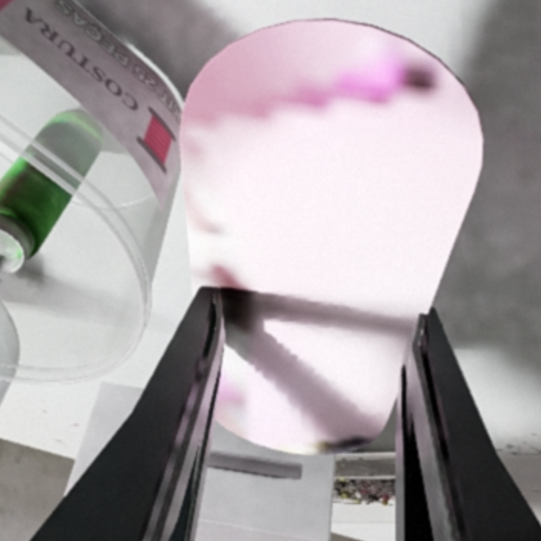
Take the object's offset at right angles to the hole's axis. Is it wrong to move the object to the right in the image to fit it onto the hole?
Yes
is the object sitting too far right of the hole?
yes
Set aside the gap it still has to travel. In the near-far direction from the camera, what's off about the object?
It's too near the camera.
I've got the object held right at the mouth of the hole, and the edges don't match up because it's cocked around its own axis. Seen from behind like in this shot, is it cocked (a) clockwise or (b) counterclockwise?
a
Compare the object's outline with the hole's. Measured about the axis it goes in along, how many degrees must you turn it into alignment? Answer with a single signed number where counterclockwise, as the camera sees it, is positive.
+2 degrees
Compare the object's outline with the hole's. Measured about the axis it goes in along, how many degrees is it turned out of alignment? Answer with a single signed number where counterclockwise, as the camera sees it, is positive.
-2 degrees
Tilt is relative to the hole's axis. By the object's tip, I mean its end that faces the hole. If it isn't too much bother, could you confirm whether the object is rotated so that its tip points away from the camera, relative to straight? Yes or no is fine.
No
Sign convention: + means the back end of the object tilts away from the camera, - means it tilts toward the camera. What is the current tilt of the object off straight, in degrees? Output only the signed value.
+7
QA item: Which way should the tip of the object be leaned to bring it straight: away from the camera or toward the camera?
The tip should be leaned 7° away from the camera.
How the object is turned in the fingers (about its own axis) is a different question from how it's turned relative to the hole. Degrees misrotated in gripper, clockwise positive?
+3°
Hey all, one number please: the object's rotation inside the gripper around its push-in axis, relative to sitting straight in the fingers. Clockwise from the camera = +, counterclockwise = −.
3°
